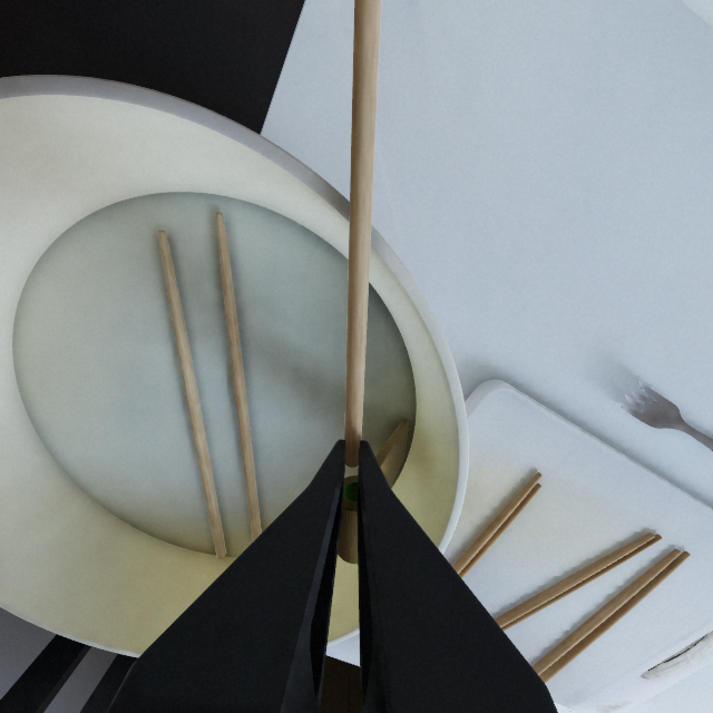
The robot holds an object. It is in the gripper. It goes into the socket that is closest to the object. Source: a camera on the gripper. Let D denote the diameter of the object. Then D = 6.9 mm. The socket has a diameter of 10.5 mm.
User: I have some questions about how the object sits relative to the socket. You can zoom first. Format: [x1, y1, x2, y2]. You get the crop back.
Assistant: [290, 390, 410, 510]
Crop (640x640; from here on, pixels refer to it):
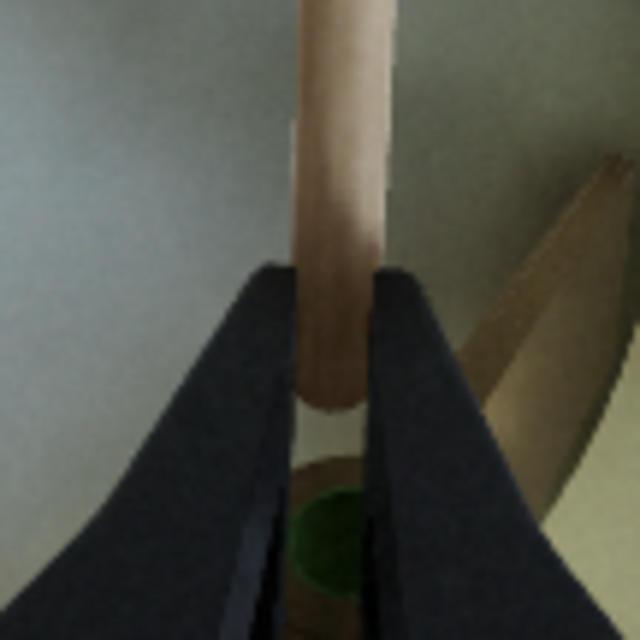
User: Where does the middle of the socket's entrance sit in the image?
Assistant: (356, 540)
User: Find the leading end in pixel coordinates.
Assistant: (331, 386)
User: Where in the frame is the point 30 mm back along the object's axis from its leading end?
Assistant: (344, 39)
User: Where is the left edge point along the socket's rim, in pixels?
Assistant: (291, 537)
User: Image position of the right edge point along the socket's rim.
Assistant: (421, 542)
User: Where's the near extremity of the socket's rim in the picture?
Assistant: (355, 595)
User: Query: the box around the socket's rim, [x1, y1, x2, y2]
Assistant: [292, 490, 420, 594]
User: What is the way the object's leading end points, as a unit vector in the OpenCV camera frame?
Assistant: [-0.03, 0.95, 0.30]
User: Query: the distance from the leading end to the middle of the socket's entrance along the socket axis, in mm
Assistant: 15.1 mm
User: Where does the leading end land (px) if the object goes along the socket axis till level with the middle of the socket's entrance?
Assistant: (327, 540)
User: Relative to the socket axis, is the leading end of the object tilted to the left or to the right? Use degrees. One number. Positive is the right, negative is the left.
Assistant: 0
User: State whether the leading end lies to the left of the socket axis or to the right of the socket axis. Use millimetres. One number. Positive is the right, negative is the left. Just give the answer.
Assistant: -2.4
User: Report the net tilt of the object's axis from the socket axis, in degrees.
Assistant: 0°
